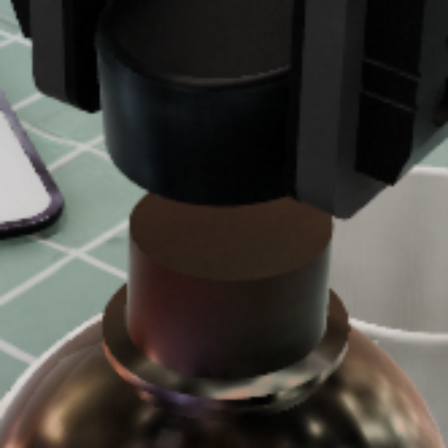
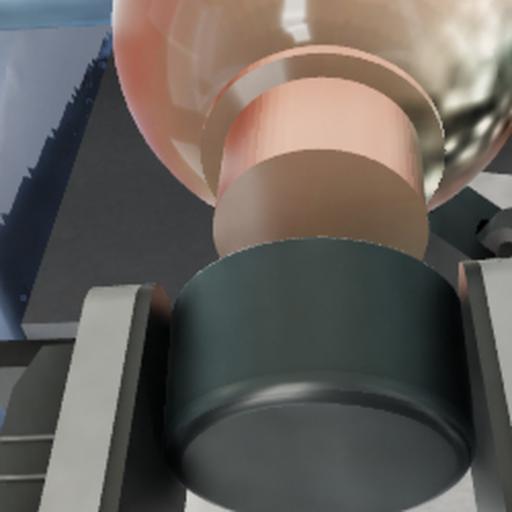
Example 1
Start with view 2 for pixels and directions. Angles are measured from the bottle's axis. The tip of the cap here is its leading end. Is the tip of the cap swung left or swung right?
It's swung left.

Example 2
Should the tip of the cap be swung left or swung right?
It should be swung right.

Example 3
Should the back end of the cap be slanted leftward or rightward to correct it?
It should be slanted leftward.

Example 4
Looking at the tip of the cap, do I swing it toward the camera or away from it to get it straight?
Away

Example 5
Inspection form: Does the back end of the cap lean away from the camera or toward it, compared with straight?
The back end leans 9° away from the camera.

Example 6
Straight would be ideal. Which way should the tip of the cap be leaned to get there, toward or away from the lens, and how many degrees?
Away from the lens, 9°
